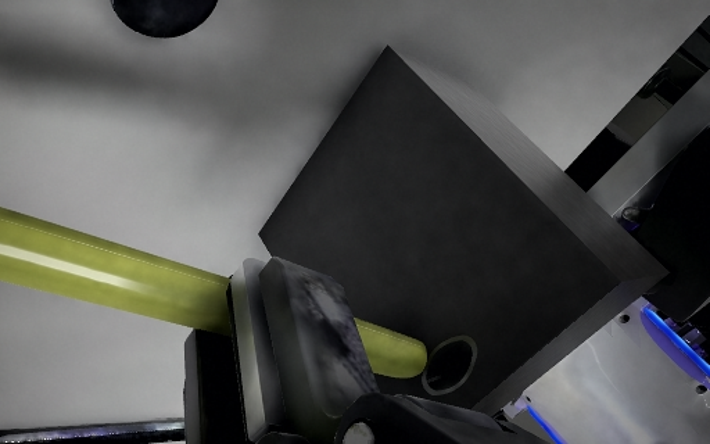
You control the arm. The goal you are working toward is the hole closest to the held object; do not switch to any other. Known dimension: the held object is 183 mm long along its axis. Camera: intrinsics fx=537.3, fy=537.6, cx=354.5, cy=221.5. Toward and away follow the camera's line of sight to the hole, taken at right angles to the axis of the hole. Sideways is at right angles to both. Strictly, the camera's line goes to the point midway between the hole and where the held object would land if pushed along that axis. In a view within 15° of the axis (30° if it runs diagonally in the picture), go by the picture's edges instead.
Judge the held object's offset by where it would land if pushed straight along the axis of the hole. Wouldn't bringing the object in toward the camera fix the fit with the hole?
Yes

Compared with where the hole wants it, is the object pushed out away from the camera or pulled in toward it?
Pushed out

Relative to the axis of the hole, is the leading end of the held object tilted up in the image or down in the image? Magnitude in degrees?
down, 22°

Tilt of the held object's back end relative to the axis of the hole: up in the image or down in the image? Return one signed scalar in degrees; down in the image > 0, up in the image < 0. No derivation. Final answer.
-22

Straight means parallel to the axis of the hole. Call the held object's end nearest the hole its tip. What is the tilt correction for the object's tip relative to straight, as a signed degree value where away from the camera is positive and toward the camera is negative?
+5°

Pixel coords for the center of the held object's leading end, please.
(417, 362)

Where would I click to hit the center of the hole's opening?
(448, 365)

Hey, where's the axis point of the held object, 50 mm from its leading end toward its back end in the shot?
(246, 313)

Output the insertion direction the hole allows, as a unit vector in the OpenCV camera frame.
[0.65, 0.03, 0.76]

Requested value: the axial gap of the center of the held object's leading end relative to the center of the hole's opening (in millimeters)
2.0 mm

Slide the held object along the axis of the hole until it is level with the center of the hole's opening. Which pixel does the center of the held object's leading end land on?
(421, 360)

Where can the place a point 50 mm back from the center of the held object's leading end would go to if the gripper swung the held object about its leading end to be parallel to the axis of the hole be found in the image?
(265, 407)
